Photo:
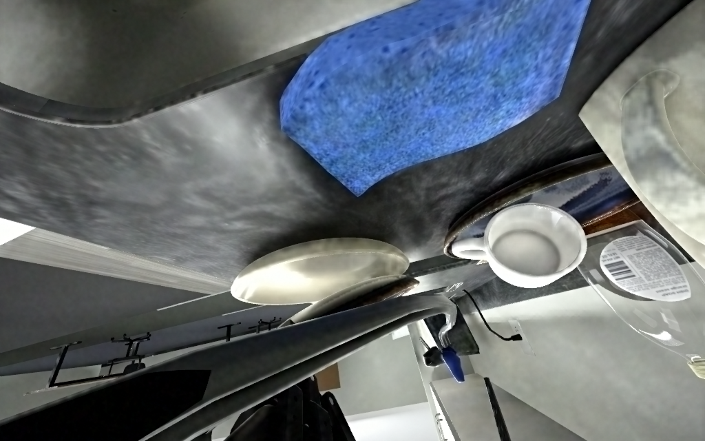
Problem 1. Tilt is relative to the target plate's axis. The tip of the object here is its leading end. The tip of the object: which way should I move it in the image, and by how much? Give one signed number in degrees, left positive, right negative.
-16.2°

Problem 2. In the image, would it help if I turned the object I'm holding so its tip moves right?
Yes

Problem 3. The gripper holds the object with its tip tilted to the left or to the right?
The tip is tilted to the left.
